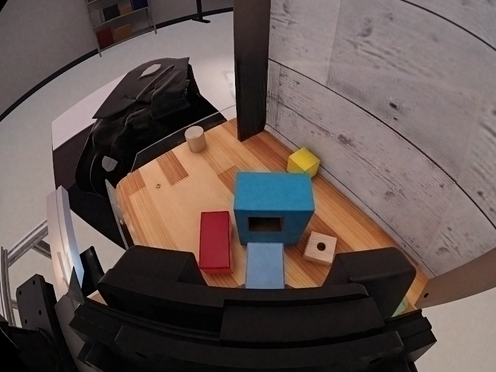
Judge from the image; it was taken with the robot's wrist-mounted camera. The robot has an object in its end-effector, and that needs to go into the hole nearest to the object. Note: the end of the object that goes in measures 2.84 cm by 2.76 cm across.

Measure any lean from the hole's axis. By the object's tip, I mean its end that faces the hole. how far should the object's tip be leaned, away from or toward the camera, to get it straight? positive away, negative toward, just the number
-13°

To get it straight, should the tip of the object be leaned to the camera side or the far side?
Lean it 13° to the camera side.

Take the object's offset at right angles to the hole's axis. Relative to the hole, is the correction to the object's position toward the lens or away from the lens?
Toward the lens

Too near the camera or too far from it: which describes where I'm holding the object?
Too far from it.
